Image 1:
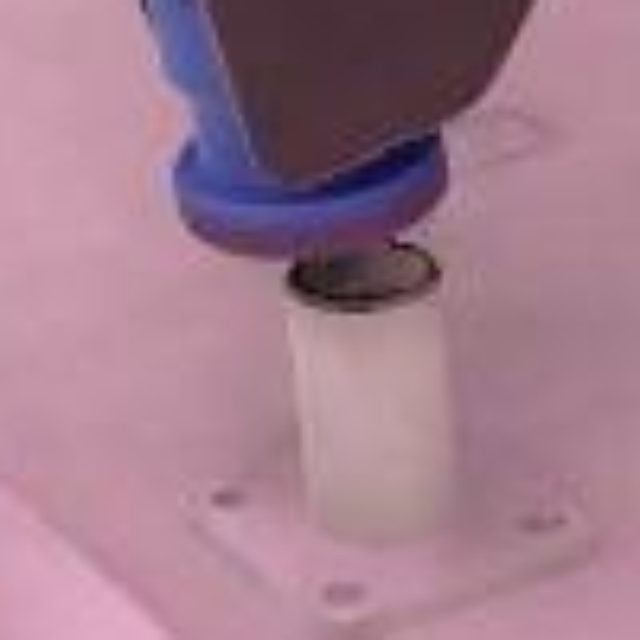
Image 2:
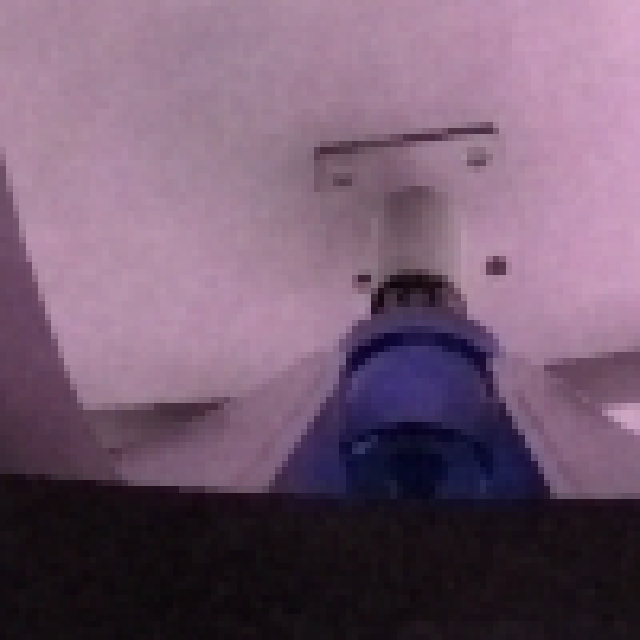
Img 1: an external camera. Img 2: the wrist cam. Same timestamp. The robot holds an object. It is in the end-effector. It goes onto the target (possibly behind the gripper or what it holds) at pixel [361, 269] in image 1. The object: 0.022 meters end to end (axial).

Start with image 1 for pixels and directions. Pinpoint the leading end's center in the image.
(315, 202)
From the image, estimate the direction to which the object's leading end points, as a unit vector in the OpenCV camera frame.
[0.22, 0.91, 0.34]
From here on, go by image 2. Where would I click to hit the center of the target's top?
(417, 313)
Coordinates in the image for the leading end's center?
(419, 365)
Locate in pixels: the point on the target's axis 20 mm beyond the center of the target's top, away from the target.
(414, 457)
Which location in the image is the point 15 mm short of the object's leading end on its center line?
(415, 485)
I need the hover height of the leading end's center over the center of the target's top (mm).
4.6 mm
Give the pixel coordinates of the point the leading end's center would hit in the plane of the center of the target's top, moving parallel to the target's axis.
(419, 334)
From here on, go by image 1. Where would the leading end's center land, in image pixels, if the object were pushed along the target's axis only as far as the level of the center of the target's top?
(323, 279)
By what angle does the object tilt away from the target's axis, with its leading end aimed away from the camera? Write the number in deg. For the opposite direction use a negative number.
1
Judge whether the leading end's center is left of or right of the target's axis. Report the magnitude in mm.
left, 2.1 mm
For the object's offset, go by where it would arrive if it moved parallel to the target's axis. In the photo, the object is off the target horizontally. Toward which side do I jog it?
The right side
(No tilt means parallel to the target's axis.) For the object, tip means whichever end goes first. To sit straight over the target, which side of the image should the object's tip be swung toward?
Left
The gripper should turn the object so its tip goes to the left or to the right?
So the tip goes to the left.
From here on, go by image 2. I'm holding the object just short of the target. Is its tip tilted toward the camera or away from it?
Toward the camera.
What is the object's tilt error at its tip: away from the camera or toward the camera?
The tip is off by 4° toward the camera.
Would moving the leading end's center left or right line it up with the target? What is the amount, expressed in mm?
left, 0.2 mm
